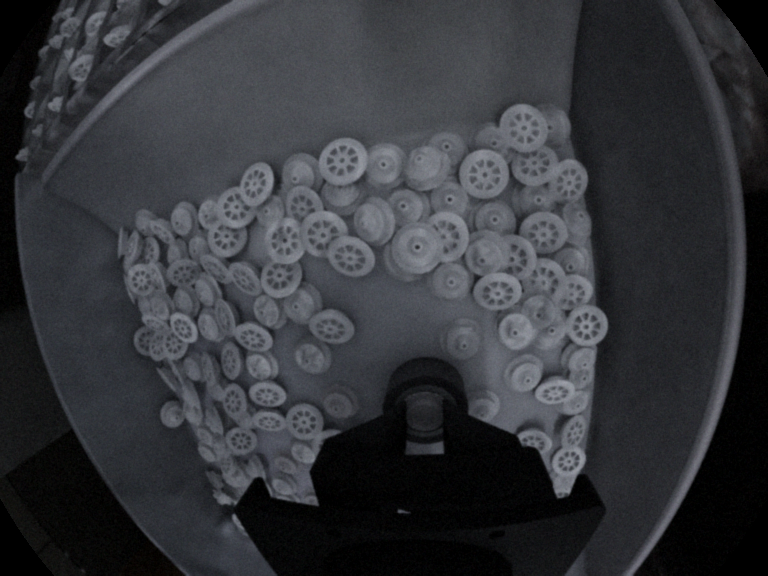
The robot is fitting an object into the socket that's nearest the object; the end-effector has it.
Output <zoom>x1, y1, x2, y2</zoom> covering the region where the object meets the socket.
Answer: <zoom>370, 320, 500, 450</zoom>
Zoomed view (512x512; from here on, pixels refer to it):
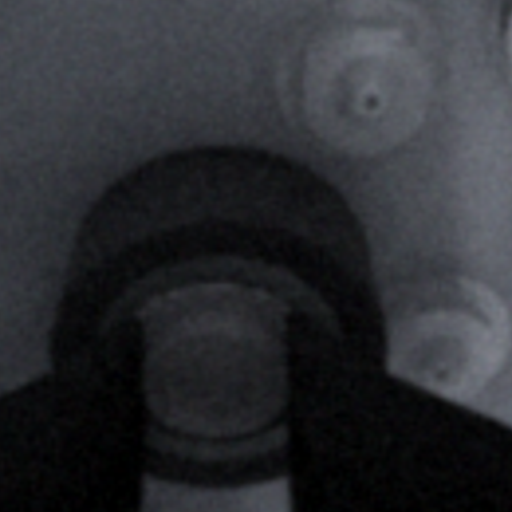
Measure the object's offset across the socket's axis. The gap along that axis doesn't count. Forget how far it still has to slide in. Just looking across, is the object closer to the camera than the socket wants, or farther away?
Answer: closer
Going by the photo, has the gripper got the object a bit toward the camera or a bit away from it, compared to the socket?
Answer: A bit toward the camera, 6.9 mm.
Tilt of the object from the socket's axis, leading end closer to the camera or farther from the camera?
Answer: Closer
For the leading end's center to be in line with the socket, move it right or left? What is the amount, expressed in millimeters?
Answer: 0.4 mm right
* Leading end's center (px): (216, 353)
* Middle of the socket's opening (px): (218, 364)
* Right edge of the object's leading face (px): (315, 353)
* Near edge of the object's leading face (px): (217, 277)
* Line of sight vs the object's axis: 42°
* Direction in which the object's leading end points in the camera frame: [0.12, -0.32, 0.94]
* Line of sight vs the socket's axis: 35°
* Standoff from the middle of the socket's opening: 7.0 mm
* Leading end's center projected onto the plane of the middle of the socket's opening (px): (217, 327)
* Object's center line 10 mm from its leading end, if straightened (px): (215, 393)
